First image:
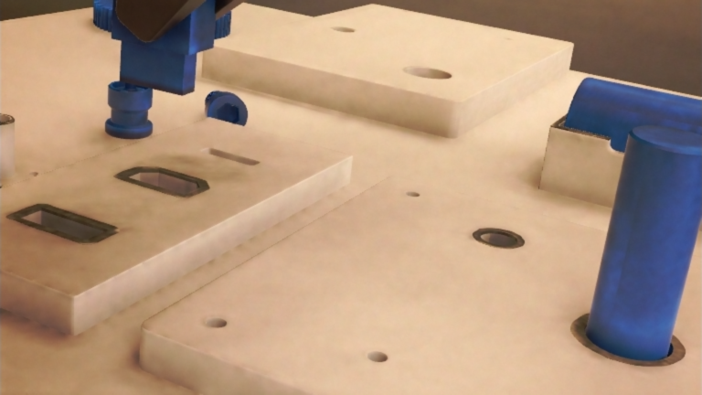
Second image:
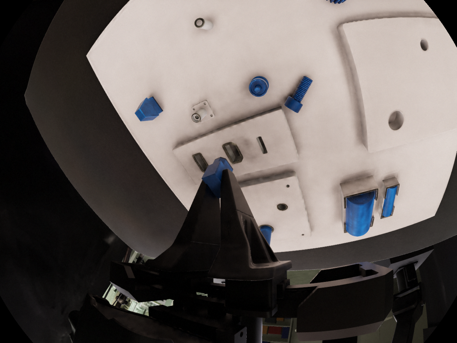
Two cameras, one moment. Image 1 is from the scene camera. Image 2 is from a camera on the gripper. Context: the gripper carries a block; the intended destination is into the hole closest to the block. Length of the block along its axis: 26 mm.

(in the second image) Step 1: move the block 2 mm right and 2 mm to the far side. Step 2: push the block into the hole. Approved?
Yes. It's already straight, so go ahead.
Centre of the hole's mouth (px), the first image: (165, 180)
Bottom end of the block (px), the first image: (160, 85)
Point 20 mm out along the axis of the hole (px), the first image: (169, 103)
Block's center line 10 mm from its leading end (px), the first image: (162, 44)
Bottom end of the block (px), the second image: (225, 165)
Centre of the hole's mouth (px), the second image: (233, 153)
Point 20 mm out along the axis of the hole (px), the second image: (228, 165)
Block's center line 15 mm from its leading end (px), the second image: (220, 177)
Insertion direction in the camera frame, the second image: [0.24, -0.60, 0.76]
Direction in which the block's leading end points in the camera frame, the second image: [0.23, -0.60, 0.76]
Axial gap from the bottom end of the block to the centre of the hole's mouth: 24 mm
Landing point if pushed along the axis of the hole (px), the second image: (232, 150)
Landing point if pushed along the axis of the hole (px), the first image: (156, 177)
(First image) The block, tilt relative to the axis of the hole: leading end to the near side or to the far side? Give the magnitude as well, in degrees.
0°
